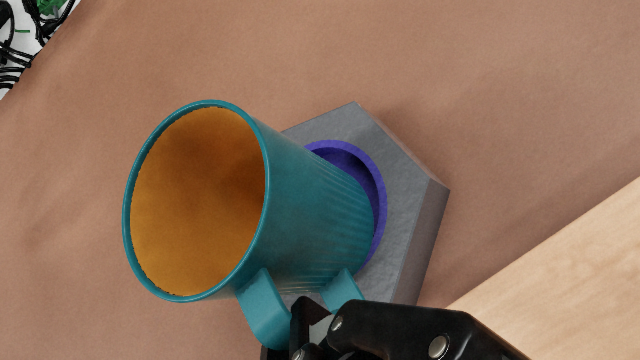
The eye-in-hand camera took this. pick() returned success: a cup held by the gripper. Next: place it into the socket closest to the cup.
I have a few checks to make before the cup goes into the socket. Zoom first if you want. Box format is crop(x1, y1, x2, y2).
crop(90, 20, 420, 350)
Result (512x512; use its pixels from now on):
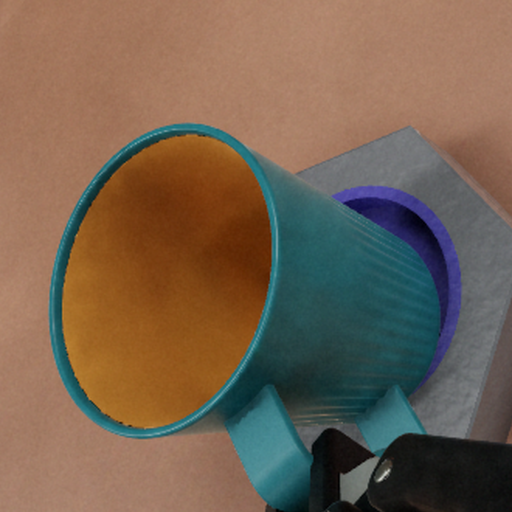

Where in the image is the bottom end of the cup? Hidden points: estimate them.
x=355, y=324

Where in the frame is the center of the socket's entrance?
x=355, y=297

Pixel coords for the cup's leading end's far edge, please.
x=283, y=303

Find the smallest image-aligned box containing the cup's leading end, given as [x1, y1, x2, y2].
[279, 231, 441, 422]

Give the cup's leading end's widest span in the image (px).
193 px

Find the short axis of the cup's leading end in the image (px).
160 px

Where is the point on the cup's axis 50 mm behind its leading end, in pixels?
x=268, y=303

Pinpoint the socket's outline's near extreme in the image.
x=444, y=321

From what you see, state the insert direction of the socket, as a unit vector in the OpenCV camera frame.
[0.53, 0.22, 0.82]

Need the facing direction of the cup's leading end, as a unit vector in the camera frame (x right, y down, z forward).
[0.53, 0.21, 0.82]

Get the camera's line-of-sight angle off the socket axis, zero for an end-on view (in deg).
34.1°

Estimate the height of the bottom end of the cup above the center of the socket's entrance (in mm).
0.2 mm

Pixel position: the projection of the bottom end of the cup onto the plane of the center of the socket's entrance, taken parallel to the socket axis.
x=356, y=324

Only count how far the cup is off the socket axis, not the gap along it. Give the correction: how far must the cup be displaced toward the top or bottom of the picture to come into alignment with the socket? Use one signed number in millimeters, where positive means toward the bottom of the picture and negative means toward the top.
-9.2 mm

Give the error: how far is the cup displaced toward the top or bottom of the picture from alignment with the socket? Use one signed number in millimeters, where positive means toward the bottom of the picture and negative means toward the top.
+9.2 mm

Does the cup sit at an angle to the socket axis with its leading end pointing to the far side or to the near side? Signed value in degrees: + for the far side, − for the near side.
0.3

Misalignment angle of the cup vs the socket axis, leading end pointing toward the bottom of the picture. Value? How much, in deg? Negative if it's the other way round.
-0.2

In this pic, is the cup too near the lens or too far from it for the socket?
Too near

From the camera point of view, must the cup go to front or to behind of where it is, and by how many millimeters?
To behind, 3.6 mm
